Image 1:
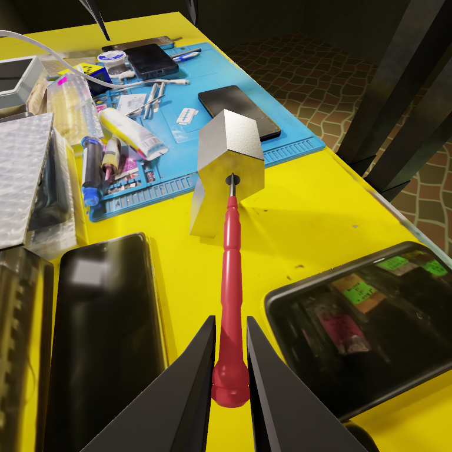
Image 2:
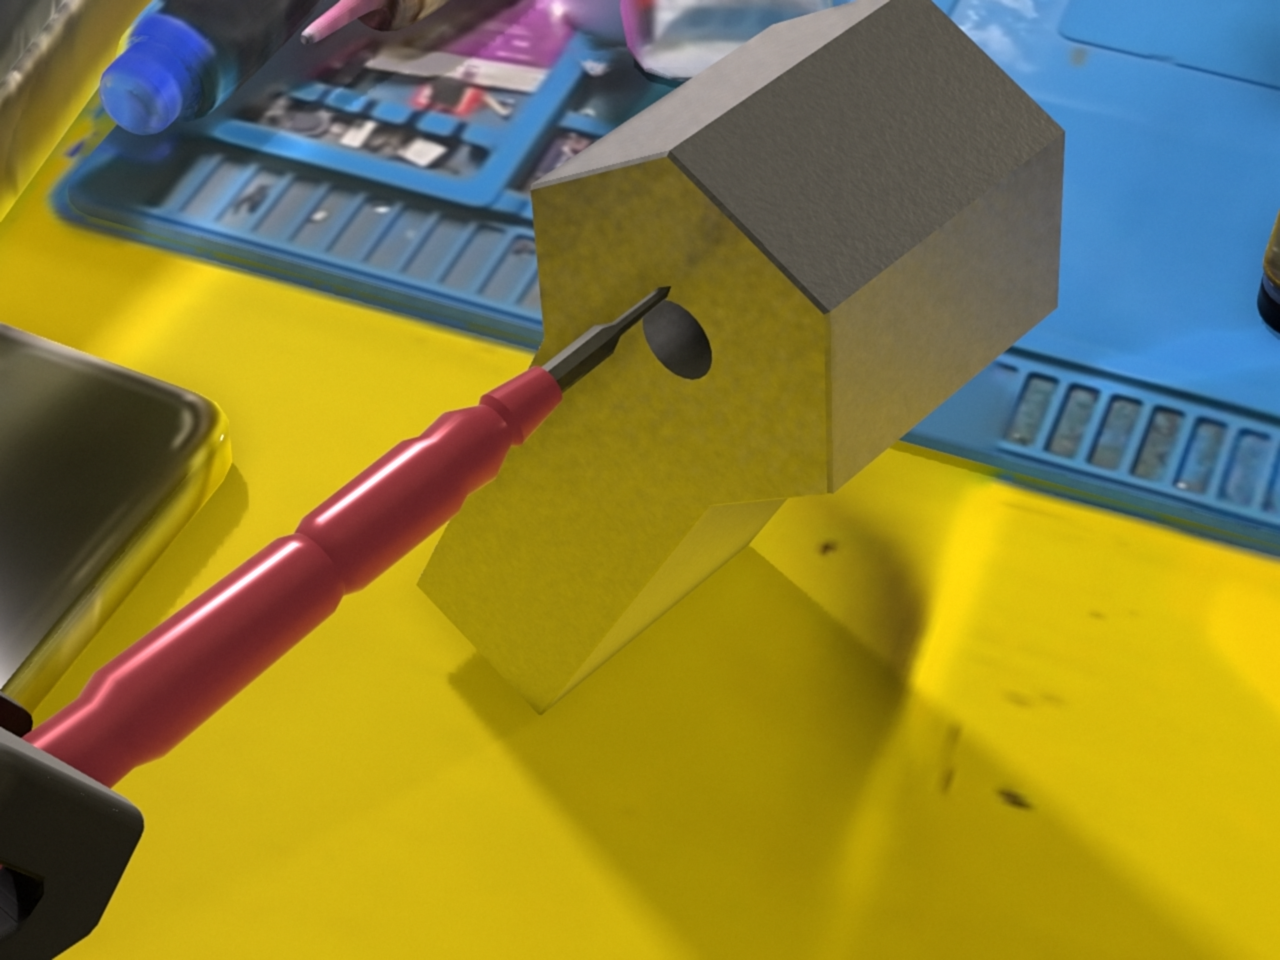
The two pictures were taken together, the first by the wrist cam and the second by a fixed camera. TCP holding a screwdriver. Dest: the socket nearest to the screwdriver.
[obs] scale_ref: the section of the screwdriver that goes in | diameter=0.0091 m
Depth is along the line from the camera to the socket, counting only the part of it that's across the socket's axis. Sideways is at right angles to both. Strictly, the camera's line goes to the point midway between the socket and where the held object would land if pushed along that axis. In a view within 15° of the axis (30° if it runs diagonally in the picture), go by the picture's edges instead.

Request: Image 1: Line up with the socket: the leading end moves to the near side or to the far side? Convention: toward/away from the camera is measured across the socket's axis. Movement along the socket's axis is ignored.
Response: far side
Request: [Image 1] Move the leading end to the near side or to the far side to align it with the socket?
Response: far side
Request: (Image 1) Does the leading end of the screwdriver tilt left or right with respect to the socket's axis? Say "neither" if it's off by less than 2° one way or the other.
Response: right
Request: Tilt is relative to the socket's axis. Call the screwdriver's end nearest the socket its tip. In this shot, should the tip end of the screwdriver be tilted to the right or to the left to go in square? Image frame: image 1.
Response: It should be tilted to the left.
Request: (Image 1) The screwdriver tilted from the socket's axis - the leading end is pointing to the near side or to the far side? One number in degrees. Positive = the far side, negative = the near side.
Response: -9
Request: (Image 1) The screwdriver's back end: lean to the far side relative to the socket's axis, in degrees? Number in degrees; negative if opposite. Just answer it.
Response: 9
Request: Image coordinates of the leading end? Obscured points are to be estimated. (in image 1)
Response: x=232, y=172
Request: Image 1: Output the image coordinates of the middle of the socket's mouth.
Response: x=232, y=180
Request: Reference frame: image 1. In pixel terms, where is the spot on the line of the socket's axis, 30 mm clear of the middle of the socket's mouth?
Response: x=236, y=214
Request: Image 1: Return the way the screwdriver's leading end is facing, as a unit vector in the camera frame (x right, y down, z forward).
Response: [0.02, -0.91, 0.41]
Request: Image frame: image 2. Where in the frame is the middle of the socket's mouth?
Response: x=677, y=339
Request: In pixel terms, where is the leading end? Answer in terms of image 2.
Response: x=671, y=285
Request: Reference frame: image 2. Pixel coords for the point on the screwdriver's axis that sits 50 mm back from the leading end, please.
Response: x=346, y=543
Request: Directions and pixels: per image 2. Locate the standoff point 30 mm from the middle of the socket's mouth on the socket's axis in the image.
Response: x=503, y=468
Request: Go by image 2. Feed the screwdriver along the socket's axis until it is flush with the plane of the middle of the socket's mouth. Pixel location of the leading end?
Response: x=680, y=279
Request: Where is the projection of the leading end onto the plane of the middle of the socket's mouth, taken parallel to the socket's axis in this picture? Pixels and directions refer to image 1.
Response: x=232, y=170
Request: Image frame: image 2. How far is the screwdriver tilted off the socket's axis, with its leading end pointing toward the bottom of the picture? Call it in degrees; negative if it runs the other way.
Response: -2
